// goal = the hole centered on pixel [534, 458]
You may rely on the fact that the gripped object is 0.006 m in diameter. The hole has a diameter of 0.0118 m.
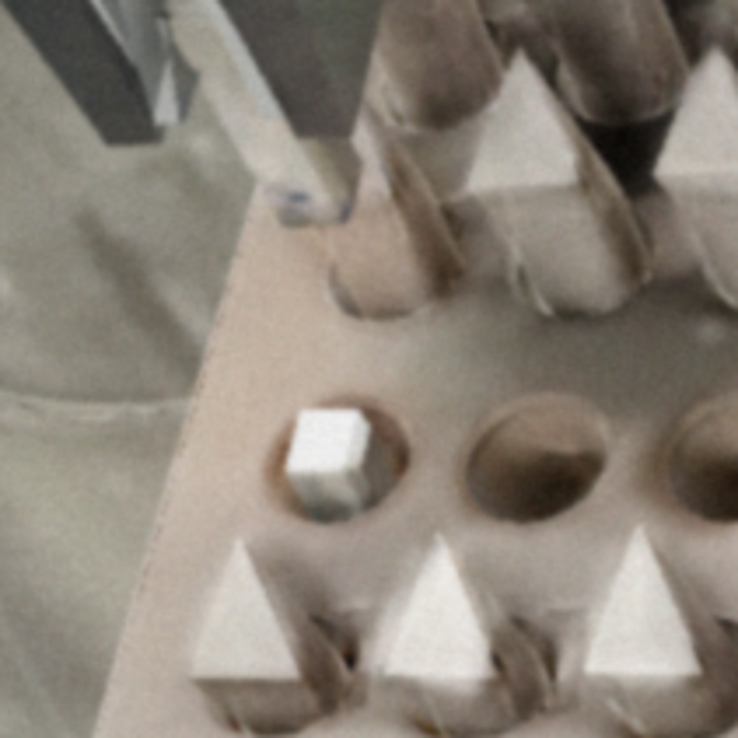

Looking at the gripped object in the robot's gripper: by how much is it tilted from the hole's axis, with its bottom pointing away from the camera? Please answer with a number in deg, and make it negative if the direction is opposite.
4
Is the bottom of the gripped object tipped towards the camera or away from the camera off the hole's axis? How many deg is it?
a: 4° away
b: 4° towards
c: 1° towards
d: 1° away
a
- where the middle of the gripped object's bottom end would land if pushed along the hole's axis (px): (436, 414)
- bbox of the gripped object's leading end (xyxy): [283, 160, 370, 228]
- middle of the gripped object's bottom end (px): (326, 194)
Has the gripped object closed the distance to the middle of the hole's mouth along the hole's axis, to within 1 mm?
no
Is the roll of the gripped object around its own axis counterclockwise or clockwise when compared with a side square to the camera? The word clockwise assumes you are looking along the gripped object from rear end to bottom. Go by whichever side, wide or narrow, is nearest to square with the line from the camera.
clockwise
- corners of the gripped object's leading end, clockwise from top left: (297, 163), (370, 160), (356, 224), (283, 228)
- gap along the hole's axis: 28.6 mm
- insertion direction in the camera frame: [0.32, 0.60, 0.74]
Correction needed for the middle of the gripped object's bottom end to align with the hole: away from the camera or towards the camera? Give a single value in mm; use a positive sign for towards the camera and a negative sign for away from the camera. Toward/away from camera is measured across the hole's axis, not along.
8.8
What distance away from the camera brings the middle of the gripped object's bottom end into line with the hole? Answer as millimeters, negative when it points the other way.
-8.8
